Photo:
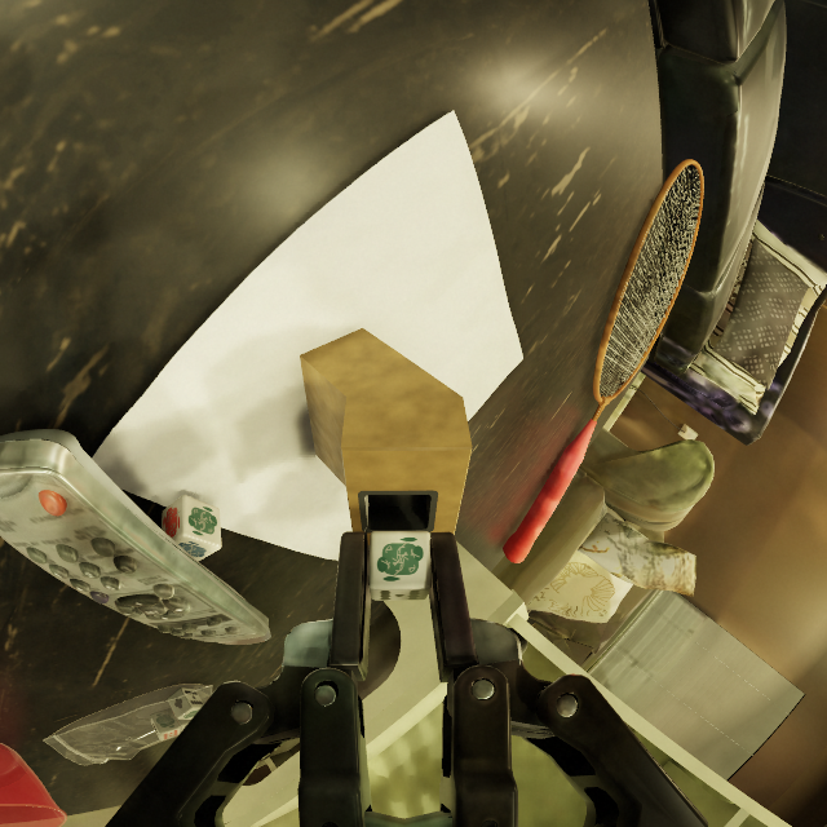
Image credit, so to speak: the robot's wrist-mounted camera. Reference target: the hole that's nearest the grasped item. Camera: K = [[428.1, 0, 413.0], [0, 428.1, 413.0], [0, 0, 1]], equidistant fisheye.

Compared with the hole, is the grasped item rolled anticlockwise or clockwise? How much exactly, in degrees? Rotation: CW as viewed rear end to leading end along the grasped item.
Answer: 1.3 degrees clockwise

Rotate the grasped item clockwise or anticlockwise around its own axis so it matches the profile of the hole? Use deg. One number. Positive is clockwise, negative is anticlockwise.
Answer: -1.3

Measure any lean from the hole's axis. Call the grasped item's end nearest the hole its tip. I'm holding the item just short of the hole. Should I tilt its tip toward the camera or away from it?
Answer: Away from the camera.

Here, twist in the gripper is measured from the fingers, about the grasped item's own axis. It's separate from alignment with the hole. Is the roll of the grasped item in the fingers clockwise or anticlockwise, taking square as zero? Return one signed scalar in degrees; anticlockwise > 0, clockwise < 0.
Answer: -0.7

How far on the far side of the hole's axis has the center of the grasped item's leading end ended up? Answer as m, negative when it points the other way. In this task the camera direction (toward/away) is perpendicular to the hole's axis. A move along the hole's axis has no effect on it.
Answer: -0.006

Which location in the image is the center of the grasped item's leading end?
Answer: [399, 539]

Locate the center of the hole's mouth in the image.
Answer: [398, 513]

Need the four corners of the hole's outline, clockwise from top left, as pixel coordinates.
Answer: [364, 494], [431, 494], [427, 529], [367, 529]

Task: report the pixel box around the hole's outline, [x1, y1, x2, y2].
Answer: [364, 494, 431, 529]

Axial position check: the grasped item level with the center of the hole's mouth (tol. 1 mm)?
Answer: no

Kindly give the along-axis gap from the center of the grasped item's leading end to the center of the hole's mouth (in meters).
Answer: 0.013

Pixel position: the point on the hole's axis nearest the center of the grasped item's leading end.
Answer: [398, 550]

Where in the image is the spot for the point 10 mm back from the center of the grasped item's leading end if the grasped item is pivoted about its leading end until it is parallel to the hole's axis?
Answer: [400, 571]

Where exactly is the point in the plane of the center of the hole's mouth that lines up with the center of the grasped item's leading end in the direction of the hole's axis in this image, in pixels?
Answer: [398, 502]
